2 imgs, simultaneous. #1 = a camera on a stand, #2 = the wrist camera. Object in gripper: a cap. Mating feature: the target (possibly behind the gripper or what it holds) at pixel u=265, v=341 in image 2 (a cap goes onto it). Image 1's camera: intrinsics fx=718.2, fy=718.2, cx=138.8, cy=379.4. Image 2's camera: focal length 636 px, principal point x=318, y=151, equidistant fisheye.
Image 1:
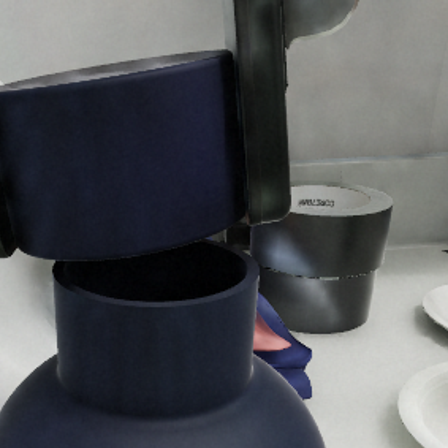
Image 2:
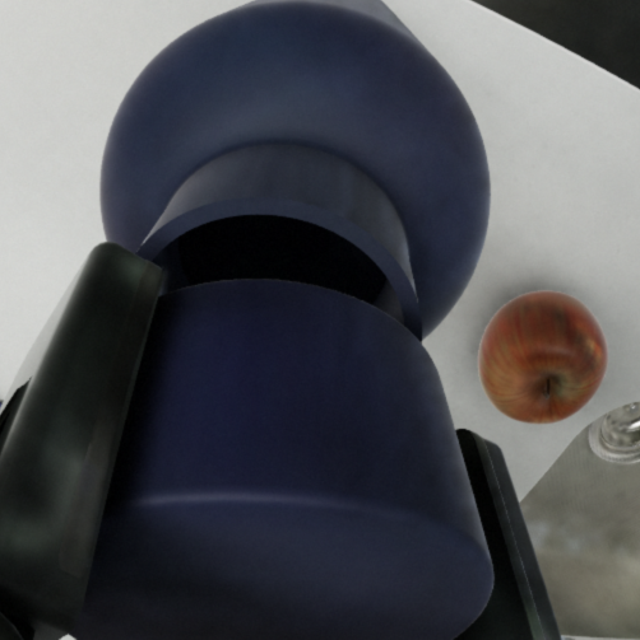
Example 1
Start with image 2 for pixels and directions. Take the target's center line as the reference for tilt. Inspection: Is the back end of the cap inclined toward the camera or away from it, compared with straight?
The back end is inclined 5.7° away from the camera.
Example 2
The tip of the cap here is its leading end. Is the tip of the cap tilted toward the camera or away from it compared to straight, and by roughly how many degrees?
Toward the camera, 5.7°
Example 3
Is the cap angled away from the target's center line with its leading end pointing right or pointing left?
Left
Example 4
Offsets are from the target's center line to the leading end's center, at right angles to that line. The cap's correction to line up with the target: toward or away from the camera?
Toward
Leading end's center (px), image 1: x=131, y=224
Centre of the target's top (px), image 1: x=155, y=265
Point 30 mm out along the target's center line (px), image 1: x=157, y=83
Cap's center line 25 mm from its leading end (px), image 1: x=109, y=77
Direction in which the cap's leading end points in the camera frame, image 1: [0.15, 0.89, 0.44]
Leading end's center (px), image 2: x=260, y=420
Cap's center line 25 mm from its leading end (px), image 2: x=257, y=612
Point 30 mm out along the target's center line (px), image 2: x=225, y=542
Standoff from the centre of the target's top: 5.5 mm
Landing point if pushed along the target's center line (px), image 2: x=265, y=391
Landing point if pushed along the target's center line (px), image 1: x=132, y=253
